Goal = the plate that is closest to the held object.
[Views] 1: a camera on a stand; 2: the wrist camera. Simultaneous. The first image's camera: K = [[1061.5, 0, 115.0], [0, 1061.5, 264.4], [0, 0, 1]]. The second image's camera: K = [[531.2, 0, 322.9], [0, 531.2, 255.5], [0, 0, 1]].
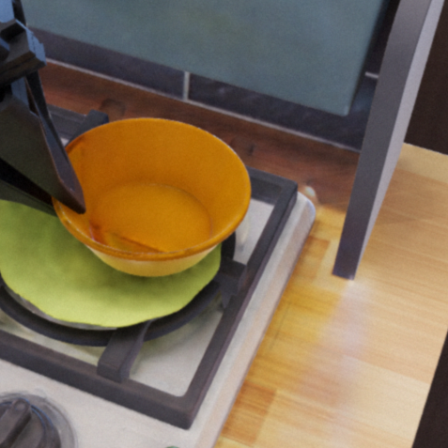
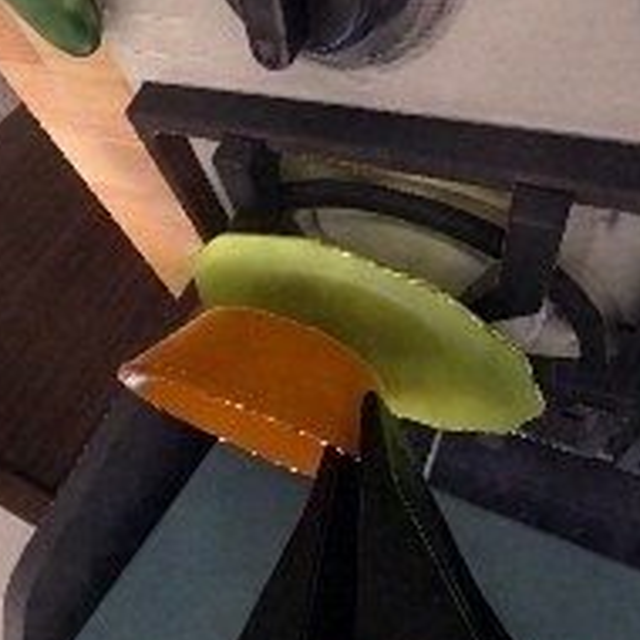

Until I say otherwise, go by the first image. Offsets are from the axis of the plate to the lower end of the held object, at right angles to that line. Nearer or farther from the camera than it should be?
nearer

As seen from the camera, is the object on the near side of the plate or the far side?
near

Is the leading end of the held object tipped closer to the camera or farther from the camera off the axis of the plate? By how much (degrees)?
4 degrees closer

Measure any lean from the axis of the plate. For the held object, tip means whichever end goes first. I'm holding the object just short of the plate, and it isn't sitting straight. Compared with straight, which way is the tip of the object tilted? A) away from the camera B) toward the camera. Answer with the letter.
B
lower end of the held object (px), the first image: (150, 230)
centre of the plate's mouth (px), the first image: (112, 228)
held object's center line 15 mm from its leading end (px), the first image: (150, 204)
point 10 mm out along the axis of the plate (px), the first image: (111, 212)
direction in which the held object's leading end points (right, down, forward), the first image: [0.02, 0.68, 0.73]
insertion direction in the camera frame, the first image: [0.01, 0.63, 0.78]
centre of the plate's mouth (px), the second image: (352, 350)
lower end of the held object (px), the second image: (293, 350)
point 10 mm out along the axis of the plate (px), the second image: (339, 381)
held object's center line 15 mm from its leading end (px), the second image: (273, 399)
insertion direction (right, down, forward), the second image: [0.40, -0.78, 0.49]
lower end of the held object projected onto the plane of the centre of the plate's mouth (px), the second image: (300, 335)
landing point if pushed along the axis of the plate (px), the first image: (149, 238)

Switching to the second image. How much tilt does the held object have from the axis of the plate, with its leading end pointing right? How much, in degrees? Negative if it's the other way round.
-4

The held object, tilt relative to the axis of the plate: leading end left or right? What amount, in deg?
4 degrees left

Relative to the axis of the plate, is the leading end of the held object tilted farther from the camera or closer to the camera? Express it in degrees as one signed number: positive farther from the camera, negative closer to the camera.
-3

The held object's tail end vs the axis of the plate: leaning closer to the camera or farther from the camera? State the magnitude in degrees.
3 degrees farther
